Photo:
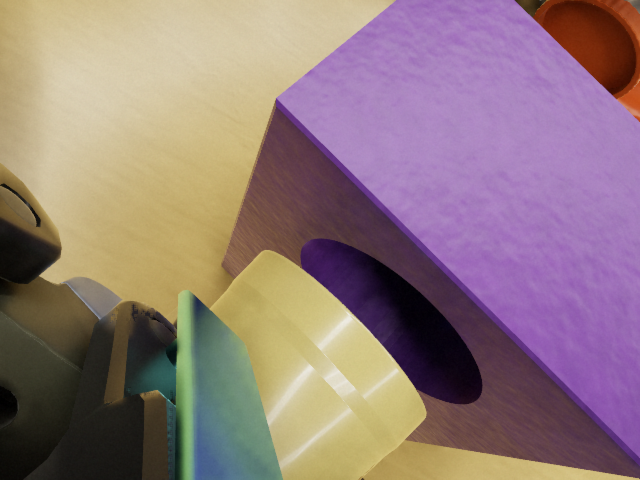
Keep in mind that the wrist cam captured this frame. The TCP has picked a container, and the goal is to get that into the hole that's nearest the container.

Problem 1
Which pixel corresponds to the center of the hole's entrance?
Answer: [383, 324]
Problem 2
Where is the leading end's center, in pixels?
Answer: [339, 334]
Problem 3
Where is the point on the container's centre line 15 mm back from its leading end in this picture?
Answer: [285, 388]
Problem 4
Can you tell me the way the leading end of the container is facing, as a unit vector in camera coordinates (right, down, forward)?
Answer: [0.71, -0.66, 0.25]
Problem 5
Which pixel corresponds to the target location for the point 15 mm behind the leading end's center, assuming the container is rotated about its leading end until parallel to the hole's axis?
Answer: [288, 391]
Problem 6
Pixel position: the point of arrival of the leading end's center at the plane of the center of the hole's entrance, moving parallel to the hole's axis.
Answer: [371, 299]
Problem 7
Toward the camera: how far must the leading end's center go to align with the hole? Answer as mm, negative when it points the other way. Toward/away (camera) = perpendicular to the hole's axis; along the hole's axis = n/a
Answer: -6.3
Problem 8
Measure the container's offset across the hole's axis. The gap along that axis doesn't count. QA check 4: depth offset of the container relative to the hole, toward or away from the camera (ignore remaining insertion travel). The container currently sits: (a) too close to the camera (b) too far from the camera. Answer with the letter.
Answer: a
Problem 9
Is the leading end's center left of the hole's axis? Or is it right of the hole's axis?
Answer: left
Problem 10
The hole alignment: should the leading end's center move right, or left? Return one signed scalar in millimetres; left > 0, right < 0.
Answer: -5.3
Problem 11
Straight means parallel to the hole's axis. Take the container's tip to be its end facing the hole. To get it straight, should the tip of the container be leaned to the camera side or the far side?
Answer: Lean it 6° to the far side.
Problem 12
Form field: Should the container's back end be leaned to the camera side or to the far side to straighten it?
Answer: The back end should be leaned 6° to the camera side.
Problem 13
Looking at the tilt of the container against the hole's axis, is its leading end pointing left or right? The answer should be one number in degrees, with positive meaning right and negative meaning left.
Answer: 3
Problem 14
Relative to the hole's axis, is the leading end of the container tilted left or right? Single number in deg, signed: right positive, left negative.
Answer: 3
